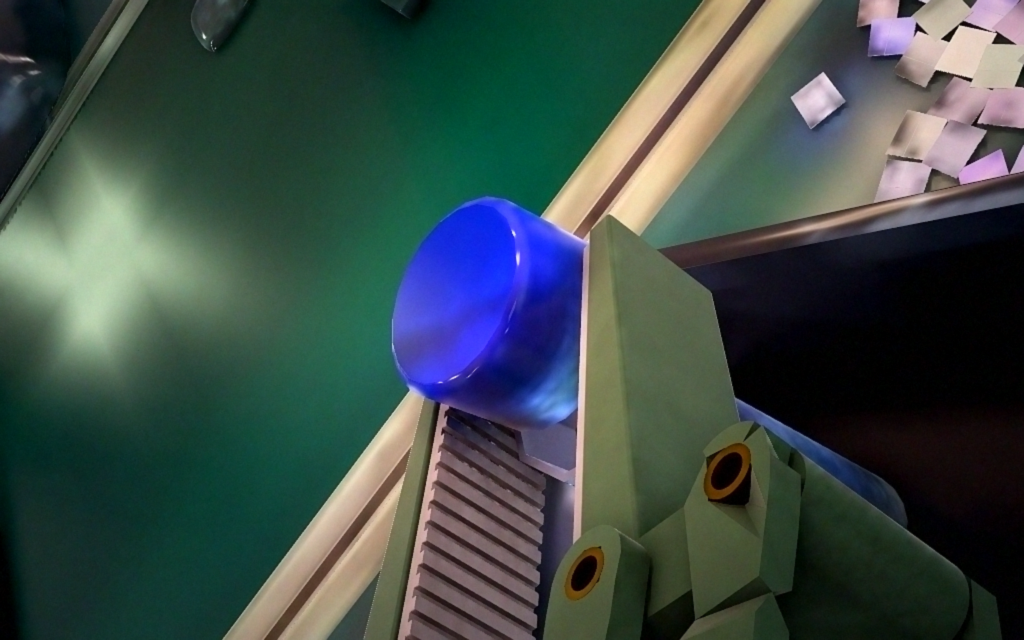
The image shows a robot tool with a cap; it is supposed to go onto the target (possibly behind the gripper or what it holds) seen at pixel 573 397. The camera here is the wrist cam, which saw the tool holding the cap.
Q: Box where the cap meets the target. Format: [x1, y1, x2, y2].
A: [320, 90, 770, 540]
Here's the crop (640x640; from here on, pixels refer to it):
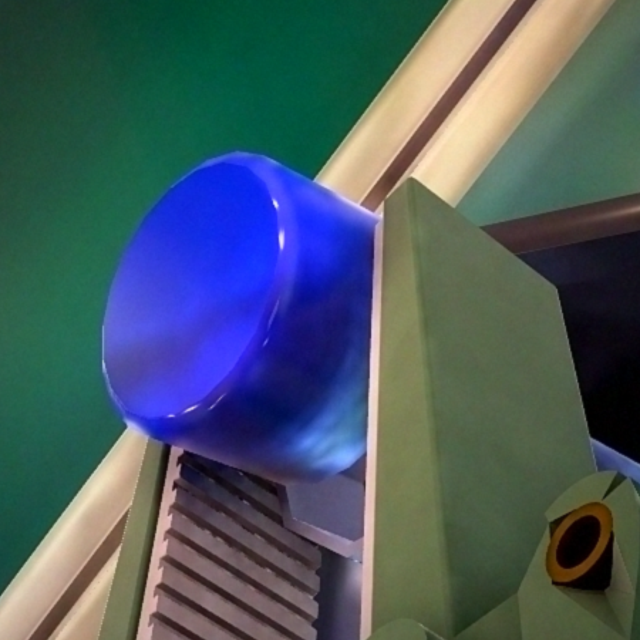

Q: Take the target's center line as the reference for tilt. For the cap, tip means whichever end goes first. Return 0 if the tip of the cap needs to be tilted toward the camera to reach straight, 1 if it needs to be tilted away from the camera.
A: 1

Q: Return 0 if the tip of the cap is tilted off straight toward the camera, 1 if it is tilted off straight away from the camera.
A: 0

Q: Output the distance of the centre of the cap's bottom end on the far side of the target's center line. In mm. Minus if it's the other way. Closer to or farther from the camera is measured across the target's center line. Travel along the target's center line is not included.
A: +8.2

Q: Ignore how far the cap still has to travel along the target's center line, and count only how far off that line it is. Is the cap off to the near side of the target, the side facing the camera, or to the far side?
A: far

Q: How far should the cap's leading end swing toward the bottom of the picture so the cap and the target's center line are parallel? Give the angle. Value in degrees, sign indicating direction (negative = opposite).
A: +2.6

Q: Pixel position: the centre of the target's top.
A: (360,437)

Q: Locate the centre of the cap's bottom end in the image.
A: (322,347)

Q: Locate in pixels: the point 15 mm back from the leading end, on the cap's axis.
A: (229,307)

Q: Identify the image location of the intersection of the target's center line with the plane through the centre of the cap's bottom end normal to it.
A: (338,427)

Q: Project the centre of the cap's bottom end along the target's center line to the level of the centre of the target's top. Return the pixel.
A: (343,358)
